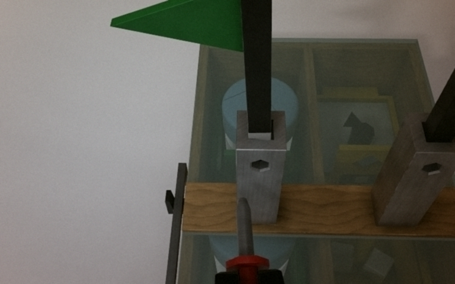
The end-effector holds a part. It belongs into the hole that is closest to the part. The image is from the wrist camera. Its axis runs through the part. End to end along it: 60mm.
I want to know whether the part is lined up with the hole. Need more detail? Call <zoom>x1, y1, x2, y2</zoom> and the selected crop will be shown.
<zoom>160, 130, 310, 280</zoom>
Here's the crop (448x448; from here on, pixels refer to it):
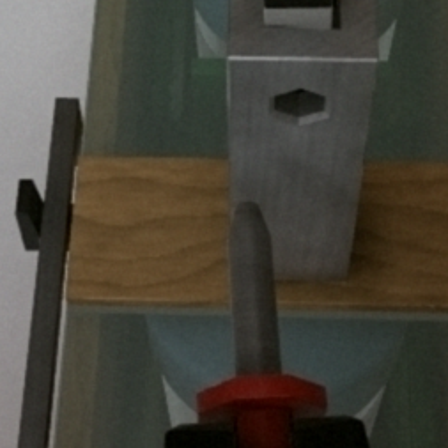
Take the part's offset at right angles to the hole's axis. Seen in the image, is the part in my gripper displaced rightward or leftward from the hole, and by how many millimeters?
Leftward, 7.2 mm
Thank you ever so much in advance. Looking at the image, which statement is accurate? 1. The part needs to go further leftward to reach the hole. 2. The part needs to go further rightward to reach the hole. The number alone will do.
2
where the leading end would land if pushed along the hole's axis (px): (248, 124)
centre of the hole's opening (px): (299, 107)
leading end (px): (246, 205)
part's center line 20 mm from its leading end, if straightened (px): (244, 344)
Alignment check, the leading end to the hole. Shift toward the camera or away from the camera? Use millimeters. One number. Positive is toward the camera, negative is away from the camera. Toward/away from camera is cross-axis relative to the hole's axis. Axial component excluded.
4.8
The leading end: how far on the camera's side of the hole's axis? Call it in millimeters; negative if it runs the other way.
-4.8
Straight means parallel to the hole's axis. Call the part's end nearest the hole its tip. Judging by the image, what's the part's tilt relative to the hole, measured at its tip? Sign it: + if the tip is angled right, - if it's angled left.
-5°
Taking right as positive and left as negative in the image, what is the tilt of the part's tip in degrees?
-5°
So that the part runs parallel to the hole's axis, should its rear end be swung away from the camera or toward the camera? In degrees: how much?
1 degree toward
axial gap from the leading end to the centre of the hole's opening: 12.9 mm
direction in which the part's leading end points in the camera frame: [-0.05, -0.83, 0.56]
